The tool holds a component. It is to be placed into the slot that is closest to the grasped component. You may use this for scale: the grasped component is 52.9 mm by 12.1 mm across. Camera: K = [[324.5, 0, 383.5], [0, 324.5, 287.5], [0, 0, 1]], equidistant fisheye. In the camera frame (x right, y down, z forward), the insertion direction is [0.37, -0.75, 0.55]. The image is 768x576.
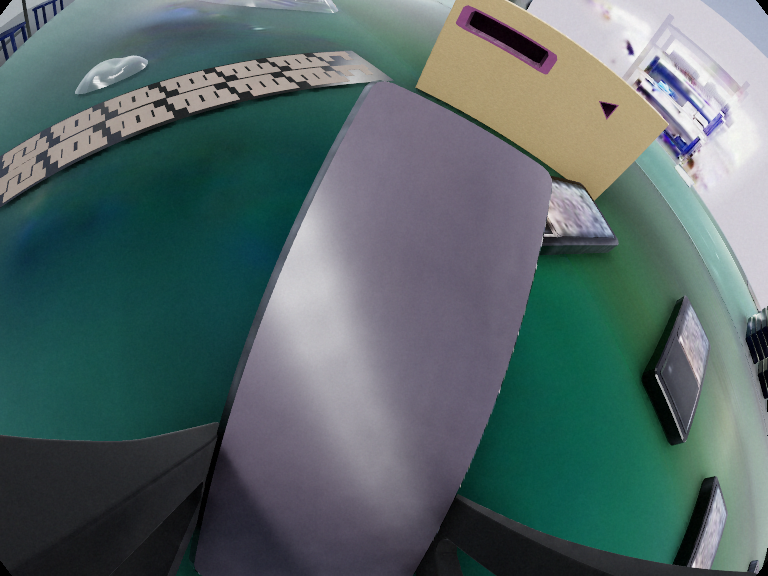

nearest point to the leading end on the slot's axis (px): (474, 106)
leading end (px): (464, 130)
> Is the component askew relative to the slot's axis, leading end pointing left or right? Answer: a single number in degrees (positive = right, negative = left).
+1
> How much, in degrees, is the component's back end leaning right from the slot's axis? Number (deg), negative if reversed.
-1
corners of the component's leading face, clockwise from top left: (378, 72), (555, 170), (529, 184), (369, 99)
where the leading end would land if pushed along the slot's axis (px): (503, 48)
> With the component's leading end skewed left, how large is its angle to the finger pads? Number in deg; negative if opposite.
0
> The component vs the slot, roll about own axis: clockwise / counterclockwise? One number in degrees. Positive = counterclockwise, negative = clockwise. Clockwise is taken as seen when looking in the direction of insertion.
-5
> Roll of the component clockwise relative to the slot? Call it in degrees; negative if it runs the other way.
+5
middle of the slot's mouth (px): (507, 38)
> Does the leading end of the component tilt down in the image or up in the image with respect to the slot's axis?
up
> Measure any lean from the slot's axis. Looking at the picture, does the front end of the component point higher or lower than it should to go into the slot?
higher
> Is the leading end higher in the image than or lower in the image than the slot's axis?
lower
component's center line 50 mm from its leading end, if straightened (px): (397, 272)
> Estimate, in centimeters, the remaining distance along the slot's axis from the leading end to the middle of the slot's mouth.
Hard to tell when looking along the axis: probably 12.90 to 15.30 cm. A look from the side would help.
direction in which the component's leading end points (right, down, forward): [0.35, -0.93, 0.15]
